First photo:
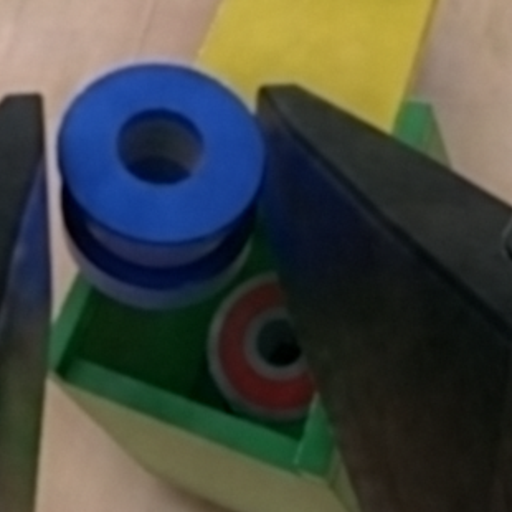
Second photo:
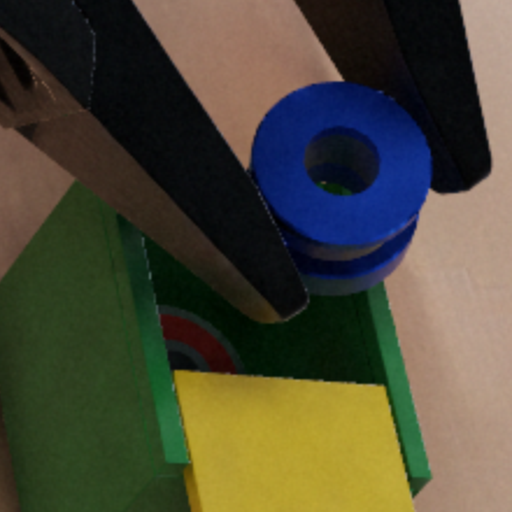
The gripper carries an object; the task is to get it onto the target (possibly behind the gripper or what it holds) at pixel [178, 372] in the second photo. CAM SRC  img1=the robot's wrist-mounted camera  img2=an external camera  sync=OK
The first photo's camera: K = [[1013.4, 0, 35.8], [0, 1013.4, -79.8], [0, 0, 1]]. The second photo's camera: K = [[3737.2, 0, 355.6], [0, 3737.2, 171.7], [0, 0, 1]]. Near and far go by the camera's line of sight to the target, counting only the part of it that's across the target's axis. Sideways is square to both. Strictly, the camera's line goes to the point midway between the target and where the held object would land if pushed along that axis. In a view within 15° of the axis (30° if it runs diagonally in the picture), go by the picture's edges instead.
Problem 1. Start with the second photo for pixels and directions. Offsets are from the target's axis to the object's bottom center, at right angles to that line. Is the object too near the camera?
No
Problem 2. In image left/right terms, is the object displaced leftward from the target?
No
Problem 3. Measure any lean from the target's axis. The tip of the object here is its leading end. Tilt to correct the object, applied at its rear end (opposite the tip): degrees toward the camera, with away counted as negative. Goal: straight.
-20°
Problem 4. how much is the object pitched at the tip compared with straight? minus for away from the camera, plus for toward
-20°
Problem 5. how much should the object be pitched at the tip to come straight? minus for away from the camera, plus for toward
+20°
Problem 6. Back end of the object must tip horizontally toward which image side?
Right
